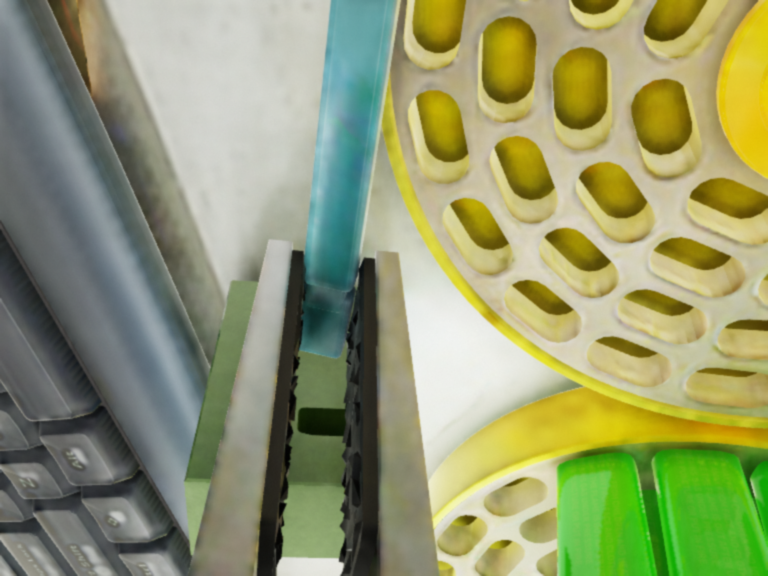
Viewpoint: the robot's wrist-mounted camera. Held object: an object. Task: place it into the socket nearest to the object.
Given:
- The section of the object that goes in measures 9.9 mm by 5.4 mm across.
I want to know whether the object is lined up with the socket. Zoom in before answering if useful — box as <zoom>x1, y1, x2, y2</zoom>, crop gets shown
<zoom>170, 130, 570, 530</zoom>
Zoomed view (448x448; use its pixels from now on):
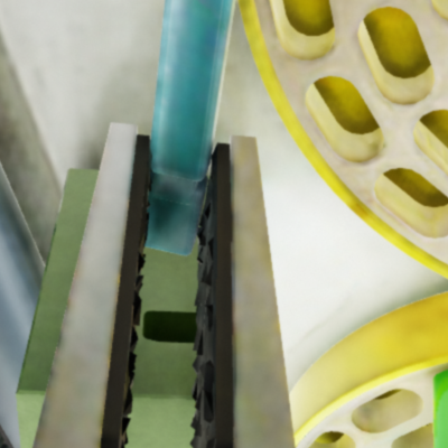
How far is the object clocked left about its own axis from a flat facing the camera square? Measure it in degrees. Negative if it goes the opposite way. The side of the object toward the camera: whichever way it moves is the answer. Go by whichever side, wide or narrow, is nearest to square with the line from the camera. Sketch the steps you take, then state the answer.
Across its leading end, its midline runs from (137, 237) to (193, 250)
Square to the camera, that would run from (136, 240) to (193, 247)
So it's rolled about 10° left
Answer: 10
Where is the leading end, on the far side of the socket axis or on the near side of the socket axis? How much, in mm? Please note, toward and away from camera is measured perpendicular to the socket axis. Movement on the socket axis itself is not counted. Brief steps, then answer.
Leading end at (165, 244), socket at (176, 326)
Gap along the axis ≈ 19.2 mm
Pushed straight in, it lands at (160, 326)
Its miss has a component of 0.5 px to the near side
Scale that way ≈ 4.03 px/mm
Offset = 0.5 / 4.03 = 0.1 mm
Answer: 0.1 mm to the near side
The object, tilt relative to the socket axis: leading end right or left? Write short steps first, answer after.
Leading end at (165, 244)
30 mm back along its center line: (186, 85)
If it were straight, that would be at (174, 85)
The difference has a component of 12.8 px right
At about 6.9 px/mm, that's 12.8 / 6.9 = 1.9 mm
Its rear end leans asin(1.9 / 30) = 4° that way, so its leading end points left
Answer: left
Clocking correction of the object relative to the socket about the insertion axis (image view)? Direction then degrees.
CCW 13 deg
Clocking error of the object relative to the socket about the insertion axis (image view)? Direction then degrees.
CW 13 deg
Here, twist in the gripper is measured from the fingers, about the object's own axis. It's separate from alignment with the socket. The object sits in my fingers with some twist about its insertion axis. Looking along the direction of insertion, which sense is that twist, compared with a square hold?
Clockwise
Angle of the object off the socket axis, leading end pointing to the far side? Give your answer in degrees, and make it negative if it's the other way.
-1
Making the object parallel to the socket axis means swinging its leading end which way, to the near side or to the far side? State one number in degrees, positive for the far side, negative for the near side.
1
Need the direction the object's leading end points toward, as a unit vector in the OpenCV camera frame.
[-0.16, 0.82, 0.55]
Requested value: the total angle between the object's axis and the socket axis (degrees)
4
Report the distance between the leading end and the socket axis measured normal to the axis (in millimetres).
2.9
